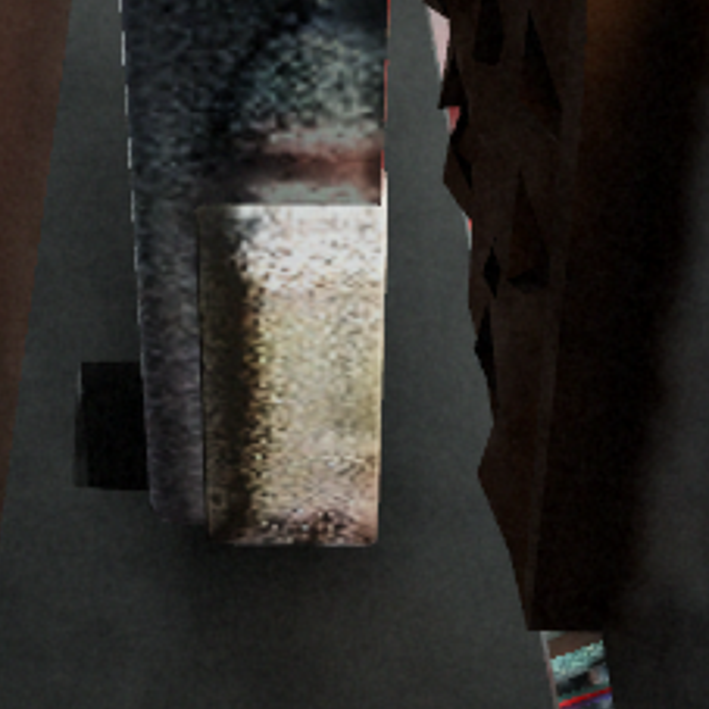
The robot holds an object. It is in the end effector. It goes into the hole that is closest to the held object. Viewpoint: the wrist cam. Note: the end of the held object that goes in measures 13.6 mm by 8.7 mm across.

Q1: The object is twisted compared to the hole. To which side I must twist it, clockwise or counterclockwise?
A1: Counterclockwise
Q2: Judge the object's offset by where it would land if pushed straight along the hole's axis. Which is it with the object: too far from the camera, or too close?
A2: Too close to the camera, 5.2 mm.
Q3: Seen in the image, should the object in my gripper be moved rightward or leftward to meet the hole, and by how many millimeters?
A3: Leftward, 4.9 mm
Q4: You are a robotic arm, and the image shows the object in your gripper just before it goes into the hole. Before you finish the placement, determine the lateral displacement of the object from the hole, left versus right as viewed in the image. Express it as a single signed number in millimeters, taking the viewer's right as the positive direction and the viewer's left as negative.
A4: +4.9 mm
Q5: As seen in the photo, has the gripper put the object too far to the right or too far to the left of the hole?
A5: It has put it too far to the right.
